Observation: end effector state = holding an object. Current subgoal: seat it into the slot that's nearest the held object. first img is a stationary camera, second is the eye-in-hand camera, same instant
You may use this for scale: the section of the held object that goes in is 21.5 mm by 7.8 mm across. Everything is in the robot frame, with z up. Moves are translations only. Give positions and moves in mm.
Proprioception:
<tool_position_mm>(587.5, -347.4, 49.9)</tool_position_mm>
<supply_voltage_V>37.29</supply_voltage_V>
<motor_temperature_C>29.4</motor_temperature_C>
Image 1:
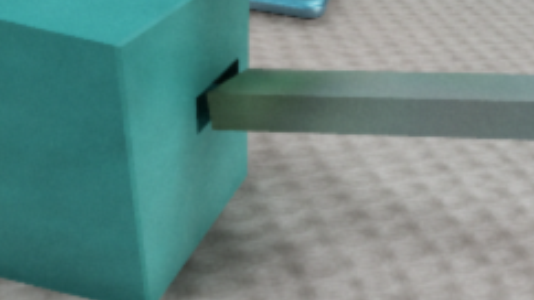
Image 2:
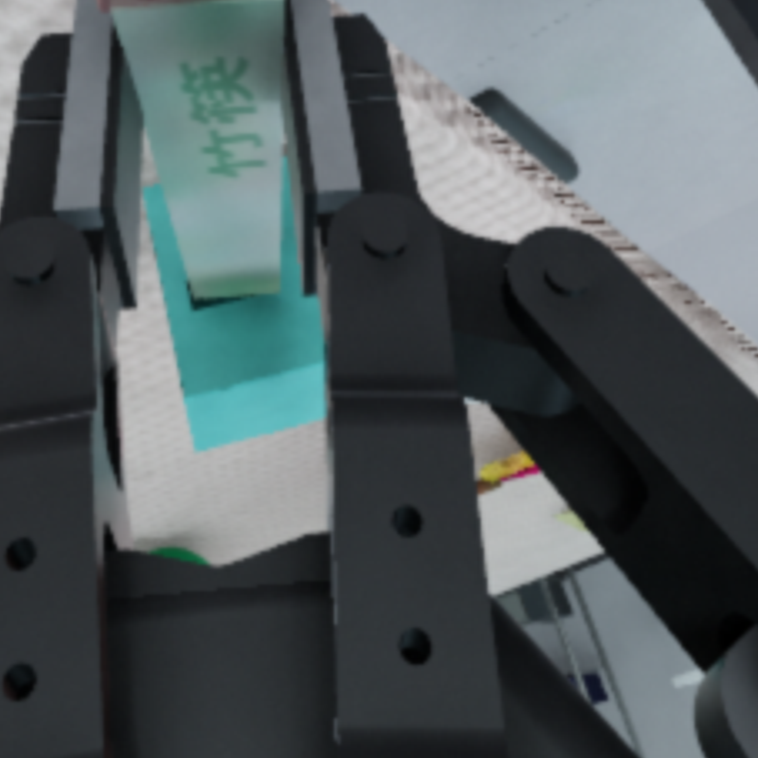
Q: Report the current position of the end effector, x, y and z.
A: (587.5, -347.4, 49.9)

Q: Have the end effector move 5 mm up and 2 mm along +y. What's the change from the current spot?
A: (0.0, 2.0, 5.0)
